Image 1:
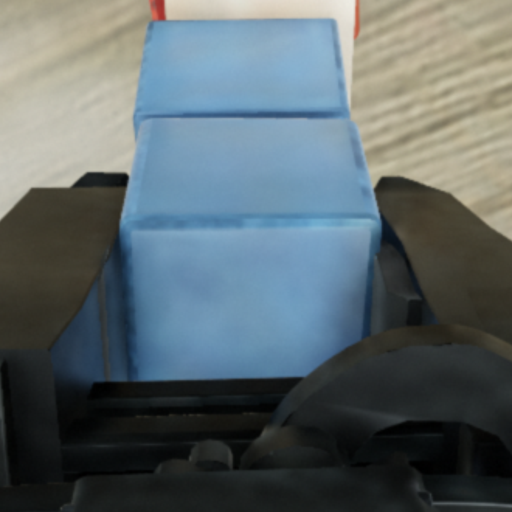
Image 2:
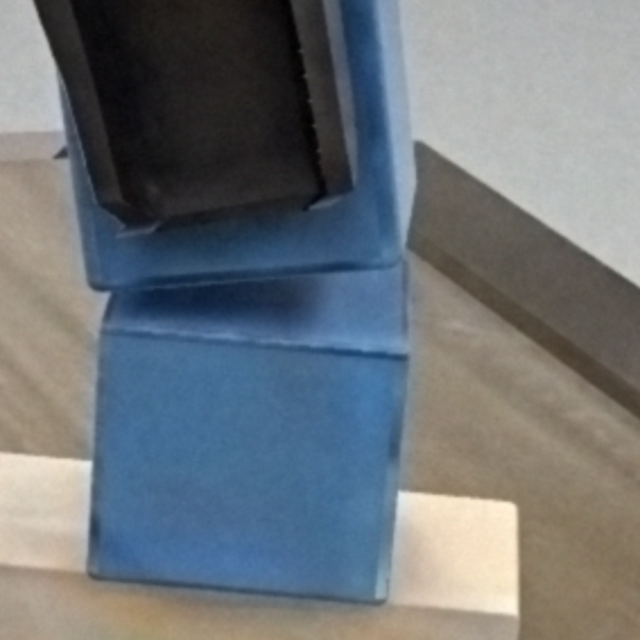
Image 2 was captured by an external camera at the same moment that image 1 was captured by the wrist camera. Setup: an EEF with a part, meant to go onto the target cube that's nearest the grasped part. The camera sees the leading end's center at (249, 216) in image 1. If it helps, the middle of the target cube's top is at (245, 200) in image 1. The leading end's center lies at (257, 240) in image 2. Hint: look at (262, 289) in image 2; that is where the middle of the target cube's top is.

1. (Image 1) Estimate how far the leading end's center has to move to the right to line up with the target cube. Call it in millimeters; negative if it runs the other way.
-1

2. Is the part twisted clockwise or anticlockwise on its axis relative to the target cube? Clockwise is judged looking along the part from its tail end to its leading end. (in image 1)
clockwise

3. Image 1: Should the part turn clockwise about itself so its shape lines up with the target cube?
no

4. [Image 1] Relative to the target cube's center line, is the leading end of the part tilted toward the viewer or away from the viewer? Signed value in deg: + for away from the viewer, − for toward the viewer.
11

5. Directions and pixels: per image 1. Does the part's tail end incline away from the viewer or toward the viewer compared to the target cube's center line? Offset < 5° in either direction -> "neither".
toward

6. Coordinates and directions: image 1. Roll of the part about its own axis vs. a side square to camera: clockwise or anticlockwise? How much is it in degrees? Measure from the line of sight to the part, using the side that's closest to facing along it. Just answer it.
clockwise, 1°
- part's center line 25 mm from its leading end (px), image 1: (250, 315)
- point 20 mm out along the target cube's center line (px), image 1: (245, 295)
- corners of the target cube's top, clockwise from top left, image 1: (128, 113), (351, 110), (346, 275), (150, 280)
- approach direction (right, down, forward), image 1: [-0.07, -0.65, 0.76]
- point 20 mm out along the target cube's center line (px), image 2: (276, 92)
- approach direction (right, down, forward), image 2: [-0.06, 0.93, 0.37]
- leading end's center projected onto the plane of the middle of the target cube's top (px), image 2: (254, 286)
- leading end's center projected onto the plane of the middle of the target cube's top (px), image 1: (249, 195)

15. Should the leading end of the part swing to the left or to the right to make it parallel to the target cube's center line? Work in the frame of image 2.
left

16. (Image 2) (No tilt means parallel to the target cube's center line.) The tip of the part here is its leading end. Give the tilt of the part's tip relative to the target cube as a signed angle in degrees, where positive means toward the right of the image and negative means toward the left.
+11°
